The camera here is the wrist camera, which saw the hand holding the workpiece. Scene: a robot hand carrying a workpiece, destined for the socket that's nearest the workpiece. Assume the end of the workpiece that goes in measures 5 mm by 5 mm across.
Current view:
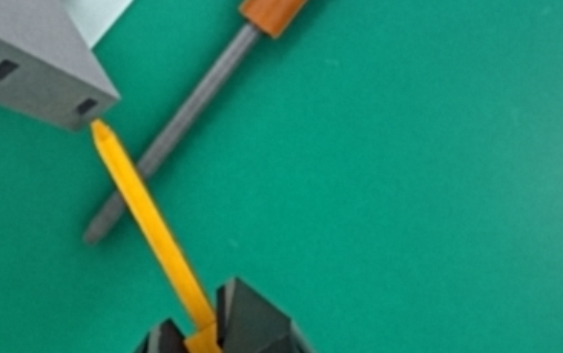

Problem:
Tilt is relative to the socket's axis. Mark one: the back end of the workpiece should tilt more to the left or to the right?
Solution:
right
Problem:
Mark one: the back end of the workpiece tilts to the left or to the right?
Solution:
left
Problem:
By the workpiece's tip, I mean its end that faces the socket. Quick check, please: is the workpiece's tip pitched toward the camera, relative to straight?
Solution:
Yes
